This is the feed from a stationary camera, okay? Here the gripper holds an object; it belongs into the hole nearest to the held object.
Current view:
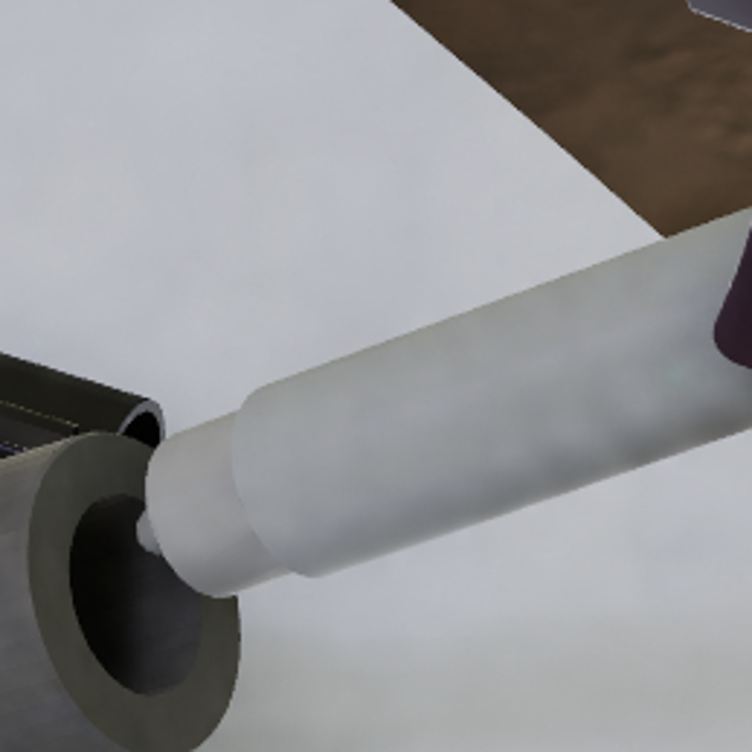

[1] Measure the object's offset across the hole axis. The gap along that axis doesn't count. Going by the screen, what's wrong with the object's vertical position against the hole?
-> It's high
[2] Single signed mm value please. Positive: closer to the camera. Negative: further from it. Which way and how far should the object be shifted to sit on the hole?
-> 0.9
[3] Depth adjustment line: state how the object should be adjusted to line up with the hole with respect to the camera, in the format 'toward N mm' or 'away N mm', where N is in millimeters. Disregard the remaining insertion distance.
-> toward 0.9 mm
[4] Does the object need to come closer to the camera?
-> Yes.
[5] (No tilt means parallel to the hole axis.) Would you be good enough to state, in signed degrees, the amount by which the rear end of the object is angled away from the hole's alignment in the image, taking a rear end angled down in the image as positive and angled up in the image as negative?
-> -2°
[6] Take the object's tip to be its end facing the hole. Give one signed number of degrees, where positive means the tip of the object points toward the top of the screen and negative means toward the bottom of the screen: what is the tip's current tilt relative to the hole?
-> -2
